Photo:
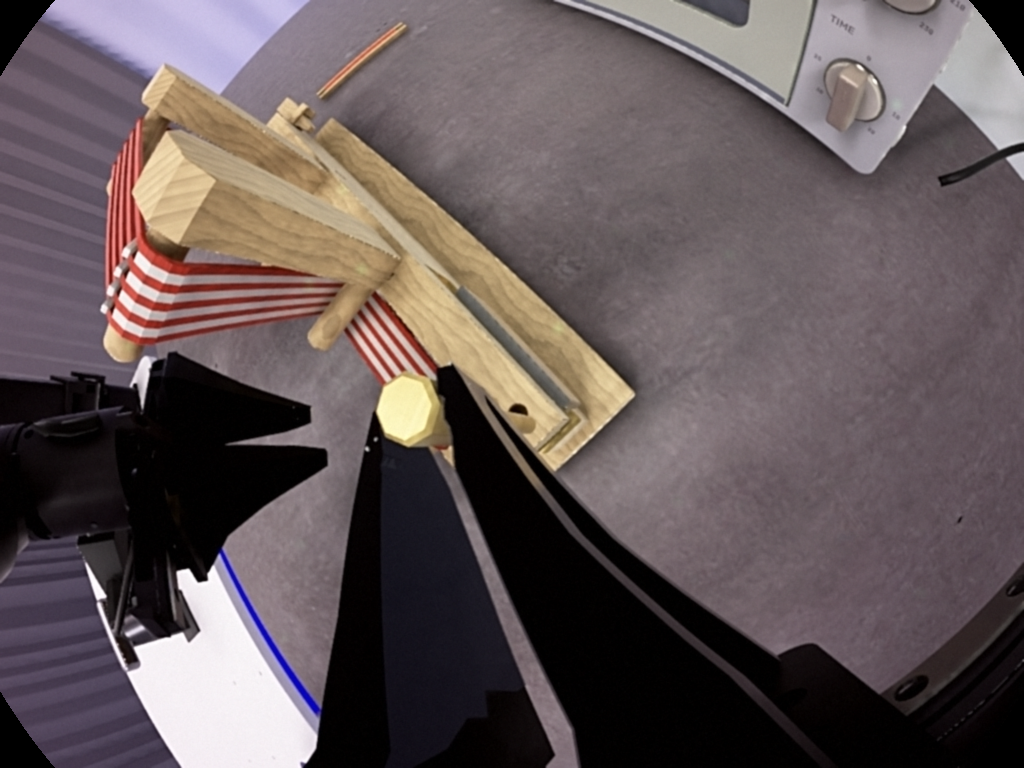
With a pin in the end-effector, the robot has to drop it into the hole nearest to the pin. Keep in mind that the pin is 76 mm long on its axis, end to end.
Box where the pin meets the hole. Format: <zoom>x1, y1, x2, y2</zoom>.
<zoom>480, 380, 590, 490</zoom>
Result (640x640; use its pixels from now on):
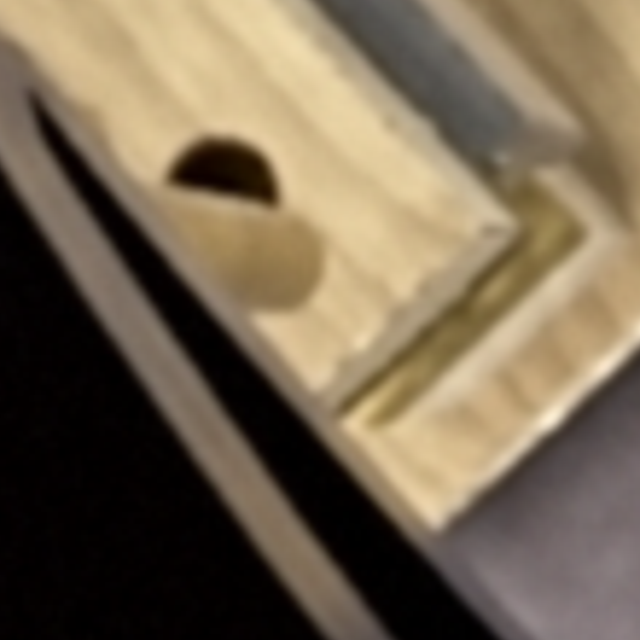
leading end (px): (280, 263)
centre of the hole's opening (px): (220, 196)
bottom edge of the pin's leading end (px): (277, 316)
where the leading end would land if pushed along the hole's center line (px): (330, 263)
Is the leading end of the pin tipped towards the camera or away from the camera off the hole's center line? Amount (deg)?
away, 1°
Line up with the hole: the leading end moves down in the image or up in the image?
up
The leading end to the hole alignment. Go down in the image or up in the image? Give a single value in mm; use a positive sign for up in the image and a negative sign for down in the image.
3.9
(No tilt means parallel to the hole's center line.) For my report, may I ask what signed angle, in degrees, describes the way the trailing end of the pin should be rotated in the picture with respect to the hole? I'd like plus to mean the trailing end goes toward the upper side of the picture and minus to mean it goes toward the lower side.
-2°
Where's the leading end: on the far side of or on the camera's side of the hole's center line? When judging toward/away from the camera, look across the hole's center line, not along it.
camera's side
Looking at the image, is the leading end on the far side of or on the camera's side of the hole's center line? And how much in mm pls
camera's side, 7.3 mm
